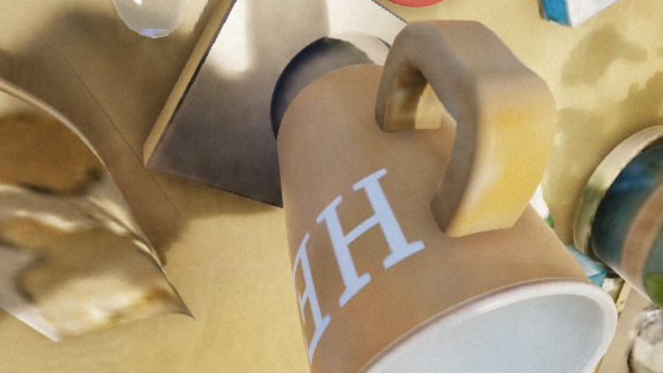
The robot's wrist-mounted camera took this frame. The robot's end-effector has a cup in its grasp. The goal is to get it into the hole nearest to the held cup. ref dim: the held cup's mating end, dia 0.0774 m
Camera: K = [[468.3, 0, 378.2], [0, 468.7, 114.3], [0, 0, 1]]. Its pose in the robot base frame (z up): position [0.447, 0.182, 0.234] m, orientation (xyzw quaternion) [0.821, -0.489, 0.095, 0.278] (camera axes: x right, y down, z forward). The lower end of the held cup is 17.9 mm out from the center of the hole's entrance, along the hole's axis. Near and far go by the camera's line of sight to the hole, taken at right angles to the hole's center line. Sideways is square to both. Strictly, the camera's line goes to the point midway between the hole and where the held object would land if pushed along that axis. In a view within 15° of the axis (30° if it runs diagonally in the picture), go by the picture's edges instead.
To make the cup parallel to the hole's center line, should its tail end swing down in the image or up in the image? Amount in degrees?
12° up

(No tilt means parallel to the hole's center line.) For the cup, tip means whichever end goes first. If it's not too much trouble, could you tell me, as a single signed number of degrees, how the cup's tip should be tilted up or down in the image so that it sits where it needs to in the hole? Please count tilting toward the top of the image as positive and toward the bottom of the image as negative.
-12°
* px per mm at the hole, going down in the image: 1.9

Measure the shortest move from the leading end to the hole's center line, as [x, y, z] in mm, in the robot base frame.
[6.0, 0.9, 0.0]

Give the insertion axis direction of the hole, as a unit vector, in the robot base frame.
[0.00, 0.00, -1.00]

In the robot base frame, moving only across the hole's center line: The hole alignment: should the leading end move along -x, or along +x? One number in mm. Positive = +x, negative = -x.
6.0
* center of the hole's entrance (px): (345, 106)
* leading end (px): (354, 130)

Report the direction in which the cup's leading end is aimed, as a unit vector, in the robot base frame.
[0.22, 0.02, -0.97]

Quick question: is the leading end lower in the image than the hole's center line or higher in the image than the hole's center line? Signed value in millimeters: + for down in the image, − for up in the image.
5.5

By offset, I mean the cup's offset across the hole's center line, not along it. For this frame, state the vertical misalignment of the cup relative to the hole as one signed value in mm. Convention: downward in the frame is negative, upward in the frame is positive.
-5.5 mm
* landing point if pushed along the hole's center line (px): (341, 116)
